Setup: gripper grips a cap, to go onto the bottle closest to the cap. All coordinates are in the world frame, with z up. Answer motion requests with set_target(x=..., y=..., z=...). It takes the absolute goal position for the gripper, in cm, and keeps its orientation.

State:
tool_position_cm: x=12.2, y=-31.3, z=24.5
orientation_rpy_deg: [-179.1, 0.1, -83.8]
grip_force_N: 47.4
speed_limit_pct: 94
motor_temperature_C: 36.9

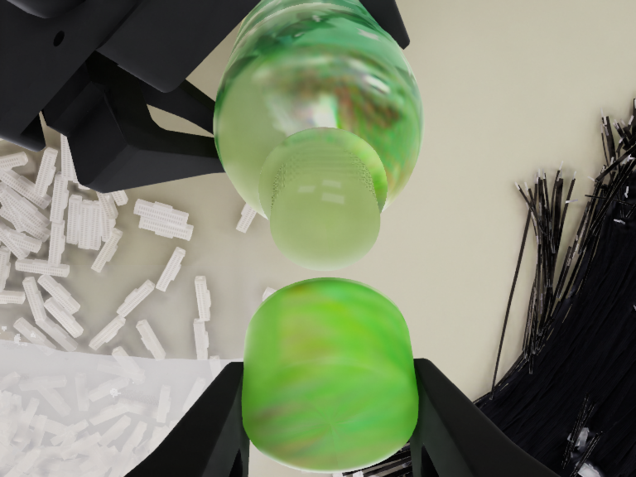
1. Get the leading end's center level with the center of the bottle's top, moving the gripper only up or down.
set_target(x=12.2, y=-31.3, z=21.5)

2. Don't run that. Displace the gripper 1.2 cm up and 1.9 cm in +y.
set_target(x=12.2, y=-29.4, z=25.7)
